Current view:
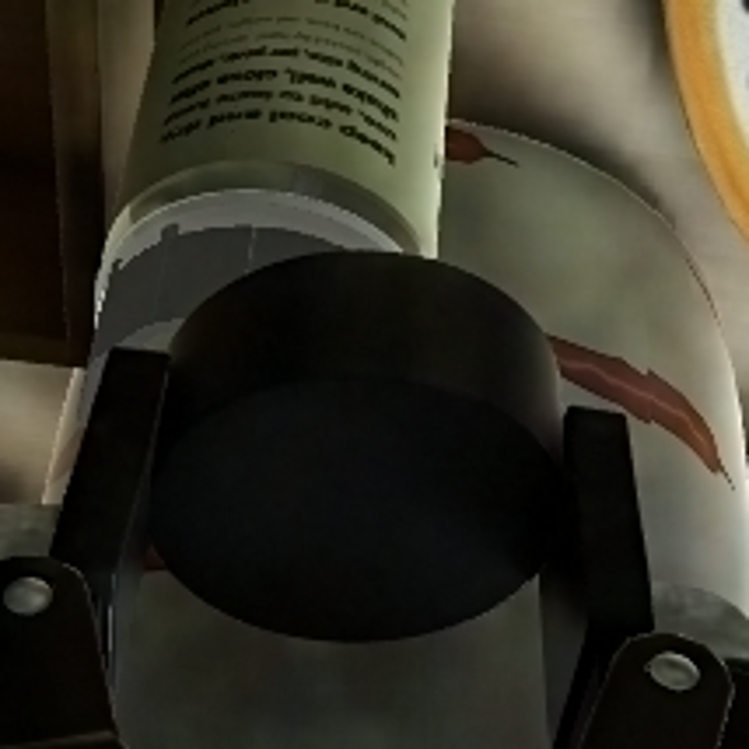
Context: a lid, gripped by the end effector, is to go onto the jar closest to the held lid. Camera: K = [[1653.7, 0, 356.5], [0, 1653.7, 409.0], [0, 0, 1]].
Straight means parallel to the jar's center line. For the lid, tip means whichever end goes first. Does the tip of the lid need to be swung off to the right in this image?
Yes.
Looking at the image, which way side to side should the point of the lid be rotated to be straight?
Right
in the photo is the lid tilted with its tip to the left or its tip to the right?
left
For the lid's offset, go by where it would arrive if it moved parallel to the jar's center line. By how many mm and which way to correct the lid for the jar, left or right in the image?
13 mm left
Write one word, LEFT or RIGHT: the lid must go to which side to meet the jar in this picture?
LEFT
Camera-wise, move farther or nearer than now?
Farther
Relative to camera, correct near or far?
Far
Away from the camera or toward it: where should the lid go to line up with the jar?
Away from it
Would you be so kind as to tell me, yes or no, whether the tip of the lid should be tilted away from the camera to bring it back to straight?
No
